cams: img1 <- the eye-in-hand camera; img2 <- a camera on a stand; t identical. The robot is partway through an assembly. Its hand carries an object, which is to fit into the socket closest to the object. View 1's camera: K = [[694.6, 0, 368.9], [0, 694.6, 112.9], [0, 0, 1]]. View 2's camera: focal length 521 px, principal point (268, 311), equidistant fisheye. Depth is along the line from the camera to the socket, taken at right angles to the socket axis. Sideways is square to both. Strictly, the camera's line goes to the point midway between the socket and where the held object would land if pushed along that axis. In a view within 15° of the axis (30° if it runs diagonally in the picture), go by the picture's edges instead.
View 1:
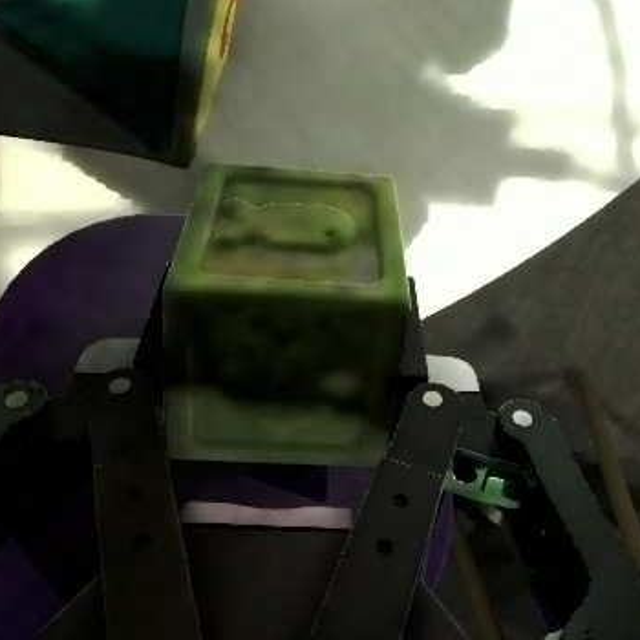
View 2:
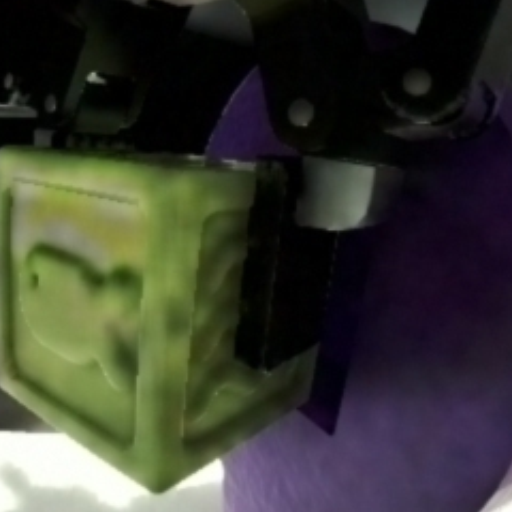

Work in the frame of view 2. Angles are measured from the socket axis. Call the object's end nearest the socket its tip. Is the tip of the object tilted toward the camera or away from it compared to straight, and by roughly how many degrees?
Away from the camera, 24°
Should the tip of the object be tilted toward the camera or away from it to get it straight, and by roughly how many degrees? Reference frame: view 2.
Toward the camera, 24°
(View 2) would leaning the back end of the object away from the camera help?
yes
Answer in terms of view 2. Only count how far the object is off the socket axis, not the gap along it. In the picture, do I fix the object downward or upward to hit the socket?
Fix it downward in the picture.
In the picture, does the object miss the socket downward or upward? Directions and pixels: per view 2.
It misses upward in the picture.
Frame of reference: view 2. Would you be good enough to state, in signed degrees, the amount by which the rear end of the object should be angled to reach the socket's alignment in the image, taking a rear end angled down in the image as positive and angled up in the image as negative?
-8°
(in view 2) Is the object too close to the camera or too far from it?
Too far
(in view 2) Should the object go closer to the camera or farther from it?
Closer
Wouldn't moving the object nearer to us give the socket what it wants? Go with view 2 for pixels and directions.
Yes
